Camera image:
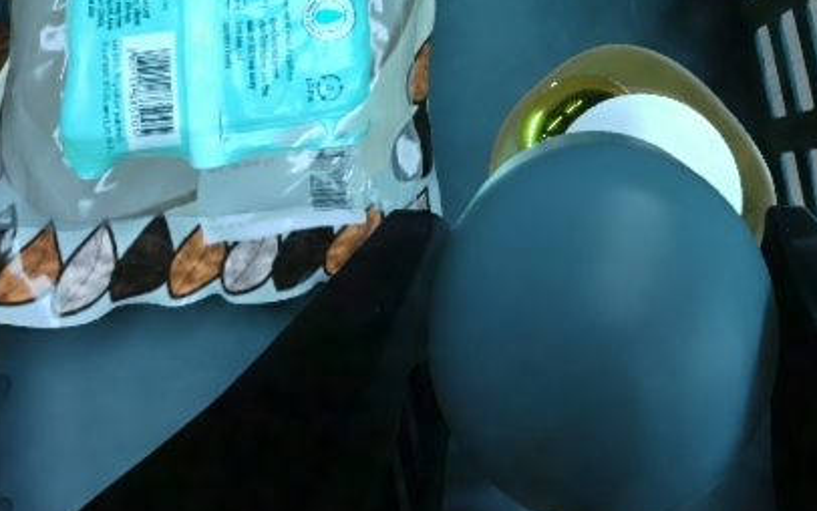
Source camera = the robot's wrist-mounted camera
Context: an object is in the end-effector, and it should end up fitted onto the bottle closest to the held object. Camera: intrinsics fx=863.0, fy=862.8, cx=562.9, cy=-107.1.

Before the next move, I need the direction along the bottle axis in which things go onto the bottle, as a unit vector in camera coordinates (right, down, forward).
[0.04, 0.31, 0.95]

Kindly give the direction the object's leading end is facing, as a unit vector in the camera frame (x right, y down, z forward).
[0.00, 0.23, 0.97]

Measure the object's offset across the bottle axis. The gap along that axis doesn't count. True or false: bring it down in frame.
False

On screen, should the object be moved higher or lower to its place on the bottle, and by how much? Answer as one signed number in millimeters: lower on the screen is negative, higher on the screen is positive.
+9.2 mm

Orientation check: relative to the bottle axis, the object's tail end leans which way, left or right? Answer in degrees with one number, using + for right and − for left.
2

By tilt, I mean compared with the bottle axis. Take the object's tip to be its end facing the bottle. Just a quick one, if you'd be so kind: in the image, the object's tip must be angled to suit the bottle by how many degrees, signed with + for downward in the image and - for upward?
+5°

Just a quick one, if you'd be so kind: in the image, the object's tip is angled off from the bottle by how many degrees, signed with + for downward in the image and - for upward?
-5°

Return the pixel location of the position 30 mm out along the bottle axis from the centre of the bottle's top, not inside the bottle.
(655, 200)

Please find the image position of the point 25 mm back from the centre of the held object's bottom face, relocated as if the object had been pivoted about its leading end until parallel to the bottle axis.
(593, 316)

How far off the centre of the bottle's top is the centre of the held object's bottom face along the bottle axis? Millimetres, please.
Can't tell exactly when looking along the axis: about 15 to 29 mm. A look from the side would help.

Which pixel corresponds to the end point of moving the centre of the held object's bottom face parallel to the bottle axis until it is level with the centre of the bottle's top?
(596, 265)

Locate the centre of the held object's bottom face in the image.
(595, 282)

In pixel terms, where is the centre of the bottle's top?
(642, 194)
